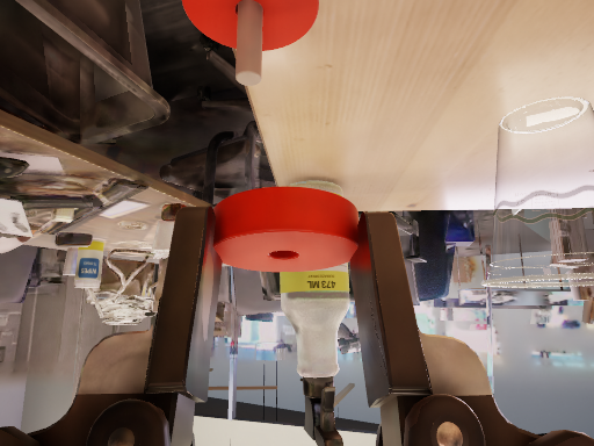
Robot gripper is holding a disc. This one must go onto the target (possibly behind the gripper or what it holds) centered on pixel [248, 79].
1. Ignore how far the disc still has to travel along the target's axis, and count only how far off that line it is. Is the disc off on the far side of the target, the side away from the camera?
Yes
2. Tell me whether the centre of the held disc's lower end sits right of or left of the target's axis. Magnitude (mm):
right, 9.9 mm
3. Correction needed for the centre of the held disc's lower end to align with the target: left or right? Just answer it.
left
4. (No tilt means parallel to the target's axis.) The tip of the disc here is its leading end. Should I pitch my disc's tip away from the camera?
No.
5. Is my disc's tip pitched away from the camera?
Yes.
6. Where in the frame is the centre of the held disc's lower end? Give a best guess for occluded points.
[285, 216]
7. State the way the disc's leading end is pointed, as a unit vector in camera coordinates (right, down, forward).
[-0.02, -0.94, 0.35]
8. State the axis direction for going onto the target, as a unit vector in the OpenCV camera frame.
[-0.01, -0.98, 0.21]
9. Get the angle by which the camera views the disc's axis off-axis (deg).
69°
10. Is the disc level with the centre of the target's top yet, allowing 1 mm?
no
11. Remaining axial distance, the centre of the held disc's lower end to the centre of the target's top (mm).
35.9 mm
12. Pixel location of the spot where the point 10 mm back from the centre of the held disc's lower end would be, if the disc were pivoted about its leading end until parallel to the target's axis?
[285, 255]
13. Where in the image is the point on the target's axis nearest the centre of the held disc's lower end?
[245, 212]
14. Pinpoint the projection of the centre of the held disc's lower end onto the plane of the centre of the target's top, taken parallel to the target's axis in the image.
[285, 89]
